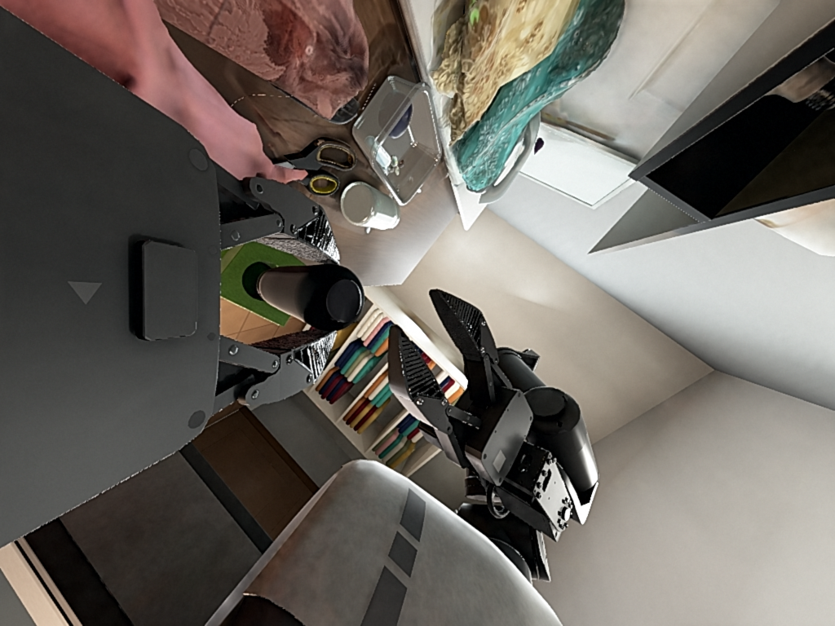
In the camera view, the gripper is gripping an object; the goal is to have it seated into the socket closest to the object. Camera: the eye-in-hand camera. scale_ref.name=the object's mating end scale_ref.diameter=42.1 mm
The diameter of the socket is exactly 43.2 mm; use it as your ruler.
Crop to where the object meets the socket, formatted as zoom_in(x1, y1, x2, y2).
zoom_in(190, 200, 370, 380)
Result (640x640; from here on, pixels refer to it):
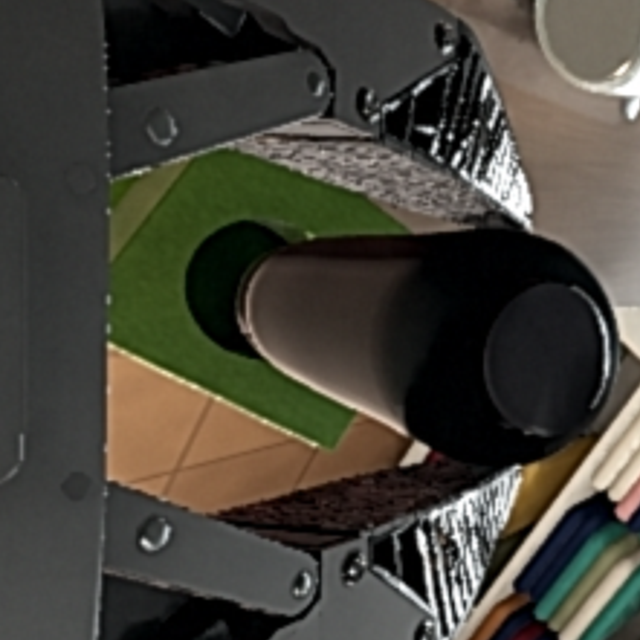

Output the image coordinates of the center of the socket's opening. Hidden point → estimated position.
[268, 290]

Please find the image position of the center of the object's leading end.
[308, 306]

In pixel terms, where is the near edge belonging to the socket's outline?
[185, 274]

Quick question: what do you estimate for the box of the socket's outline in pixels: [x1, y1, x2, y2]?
[184, 218, 342, 360]

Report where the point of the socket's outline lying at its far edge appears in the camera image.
[341, 304]

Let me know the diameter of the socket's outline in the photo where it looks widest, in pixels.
159

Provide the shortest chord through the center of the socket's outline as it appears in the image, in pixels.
141

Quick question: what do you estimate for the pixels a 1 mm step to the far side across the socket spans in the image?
3.7

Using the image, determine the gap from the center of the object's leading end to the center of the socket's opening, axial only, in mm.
23

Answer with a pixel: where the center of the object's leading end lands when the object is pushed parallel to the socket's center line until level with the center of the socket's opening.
[279, 301]

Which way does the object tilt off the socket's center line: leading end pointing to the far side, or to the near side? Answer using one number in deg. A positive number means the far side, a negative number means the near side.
1.6

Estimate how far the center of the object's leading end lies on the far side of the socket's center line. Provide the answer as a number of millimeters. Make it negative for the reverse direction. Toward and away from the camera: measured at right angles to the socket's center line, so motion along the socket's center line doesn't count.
4

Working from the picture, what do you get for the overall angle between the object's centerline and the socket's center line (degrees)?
1.6
